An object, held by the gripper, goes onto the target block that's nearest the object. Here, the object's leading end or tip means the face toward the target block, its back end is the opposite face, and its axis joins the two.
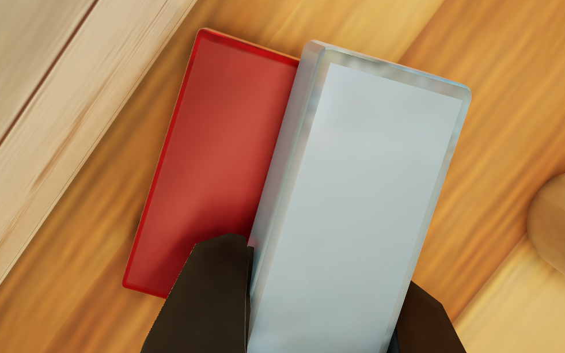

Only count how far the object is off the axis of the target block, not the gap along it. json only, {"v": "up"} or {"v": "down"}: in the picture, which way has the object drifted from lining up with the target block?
{"v": "down"}
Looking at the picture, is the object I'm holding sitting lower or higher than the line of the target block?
lower
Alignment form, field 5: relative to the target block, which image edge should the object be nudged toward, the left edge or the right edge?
Left edge
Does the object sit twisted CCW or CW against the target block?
It sits twisted 2.6° CCW.
